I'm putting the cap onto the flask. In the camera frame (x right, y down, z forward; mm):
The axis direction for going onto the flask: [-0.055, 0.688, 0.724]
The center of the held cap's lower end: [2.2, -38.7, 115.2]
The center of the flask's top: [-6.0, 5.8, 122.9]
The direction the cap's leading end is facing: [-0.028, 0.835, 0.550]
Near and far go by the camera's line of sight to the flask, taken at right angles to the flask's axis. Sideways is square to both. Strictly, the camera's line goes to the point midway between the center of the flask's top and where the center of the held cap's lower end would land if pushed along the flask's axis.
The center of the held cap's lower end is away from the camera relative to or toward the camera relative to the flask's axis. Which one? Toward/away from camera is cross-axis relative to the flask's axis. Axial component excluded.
away

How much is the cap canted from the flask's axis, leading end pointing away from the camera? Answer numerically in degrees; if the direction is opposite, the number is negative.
-13

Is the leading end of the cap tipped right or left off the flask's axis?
right

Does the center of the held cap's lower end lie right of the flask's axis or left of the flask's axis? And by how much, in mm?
right, 5.6 mm
